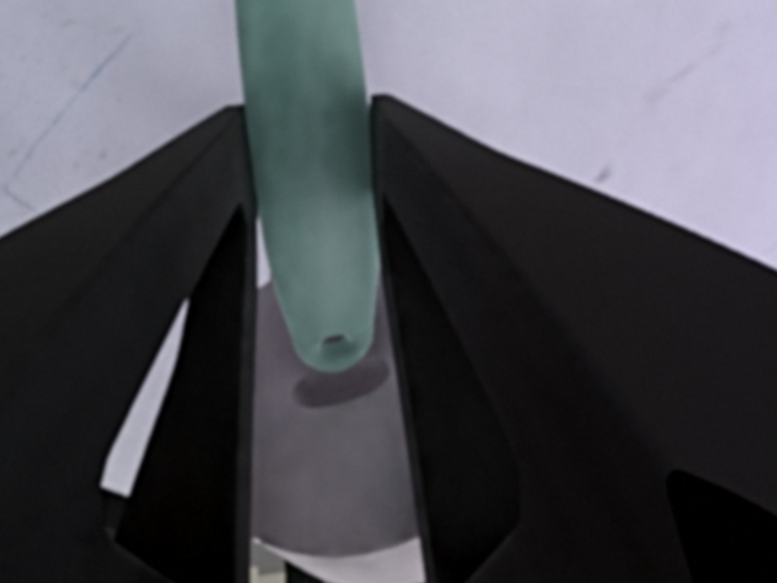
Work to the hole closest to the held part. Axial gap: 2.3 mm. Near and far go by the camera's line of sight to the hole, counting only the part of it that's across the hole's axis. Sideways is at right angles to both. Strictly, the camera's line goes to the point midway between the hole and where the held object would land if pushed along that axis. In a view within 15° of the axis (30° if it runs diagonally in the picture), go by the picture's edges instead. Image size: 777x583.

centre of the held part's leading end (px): (336, 367)
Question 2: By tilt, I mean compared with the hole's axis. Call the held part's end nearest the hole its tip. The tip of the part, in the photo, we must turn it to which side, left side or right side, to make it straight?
right
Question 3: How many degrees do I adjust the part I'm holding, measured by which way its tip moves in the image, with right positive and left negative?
13°
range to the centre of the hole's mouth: 11.1 cm
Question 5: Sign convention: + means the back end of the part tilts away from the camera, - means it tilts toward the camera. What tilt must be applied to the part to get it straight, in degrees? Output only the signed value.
-7
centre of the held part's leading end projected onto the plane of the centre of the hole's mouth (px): (339, 373)
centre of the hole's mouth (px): (340, 382)
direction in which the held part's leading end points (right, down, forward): [0.09, 0.85, 0.52]
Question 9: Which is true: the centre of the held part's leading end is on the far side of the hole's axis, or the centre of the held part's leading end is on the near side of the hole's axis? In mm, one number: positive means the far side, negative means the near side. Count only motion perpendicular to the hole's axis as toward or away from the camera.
2.1
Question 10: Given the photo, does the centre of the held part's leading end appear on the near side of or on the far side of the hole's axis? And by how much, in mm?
2.1 mm to the far side
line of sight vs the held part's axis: 42 degrees
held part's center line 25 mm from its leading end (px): (325, 266)
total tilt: 15 degrees
